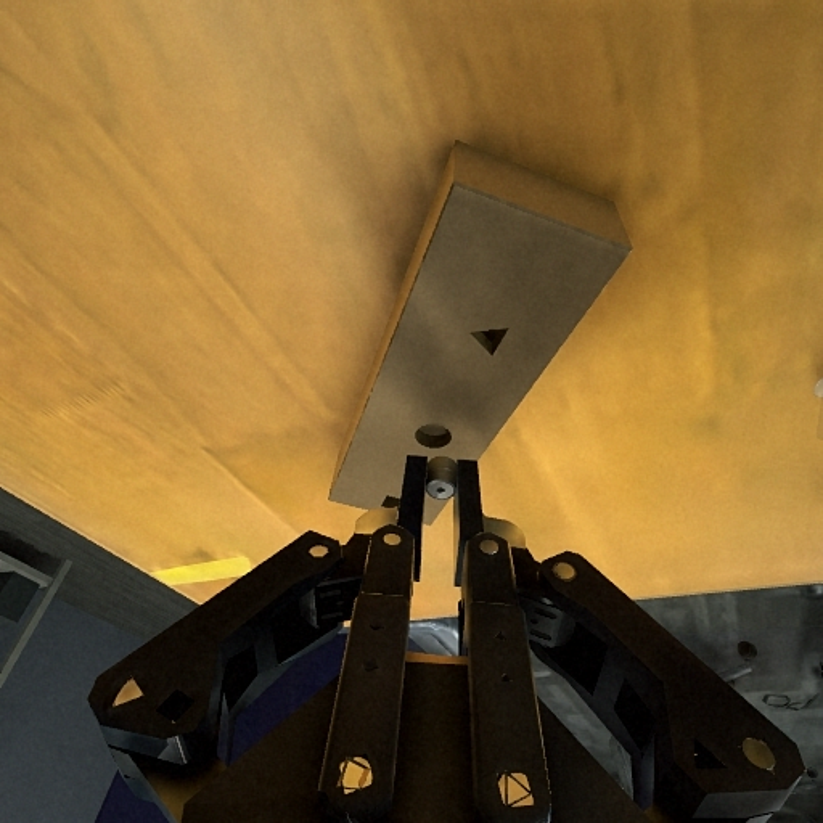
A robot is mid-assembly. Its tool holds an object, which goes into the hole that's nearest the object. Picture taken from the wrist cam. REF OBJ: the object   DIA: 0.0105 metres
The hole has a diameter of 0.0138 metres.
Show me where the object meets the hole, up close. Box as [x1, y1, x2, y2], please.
[360, 350, 530, 520]
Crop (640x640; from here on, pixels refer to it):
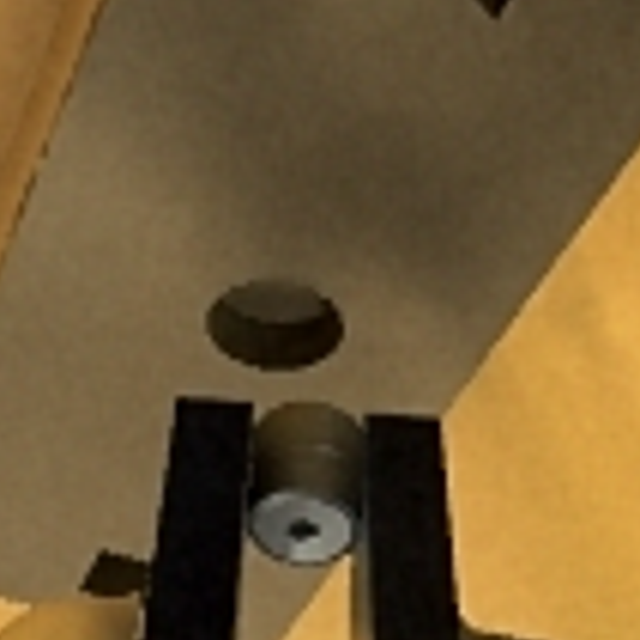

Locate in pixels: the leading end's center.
[309, 438]

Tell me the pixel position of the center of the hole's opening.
[275, 327]

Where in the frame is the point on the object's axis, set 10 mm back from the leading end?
[304, 523]

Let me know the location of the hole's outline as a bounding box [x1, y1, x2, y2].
[206, 280, 344, 370]

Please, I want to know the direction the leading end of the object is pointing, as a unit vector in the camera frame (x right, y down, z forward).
[0.09, -0.66, 0.75]

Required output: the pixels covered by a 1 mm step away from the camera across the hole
6.5

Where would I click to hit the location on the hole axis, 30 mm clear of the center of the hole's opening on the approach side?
[256, 582]

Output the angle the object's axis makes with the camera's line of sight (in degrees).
47°

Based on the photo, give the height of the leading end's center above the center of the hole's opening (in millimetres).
18 mm

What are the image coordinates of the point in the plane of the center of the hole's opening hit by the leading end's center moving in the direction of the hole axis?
[317, 287]

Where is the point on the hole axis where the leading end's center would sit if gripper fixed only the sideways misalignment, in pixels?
[264, 477]

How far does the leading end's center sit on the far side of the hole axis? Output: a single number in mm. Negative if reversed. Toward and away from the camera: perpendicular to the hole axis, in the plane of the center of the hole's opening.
-6

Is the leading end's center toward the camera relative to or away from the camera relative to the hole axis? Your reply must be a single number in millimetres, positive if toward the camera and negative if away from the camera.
+6

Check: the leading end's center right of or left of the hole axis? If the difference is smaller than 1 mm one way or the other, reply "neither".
Right

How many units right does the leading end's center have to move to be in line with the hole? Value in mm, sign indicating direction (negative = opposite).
-4
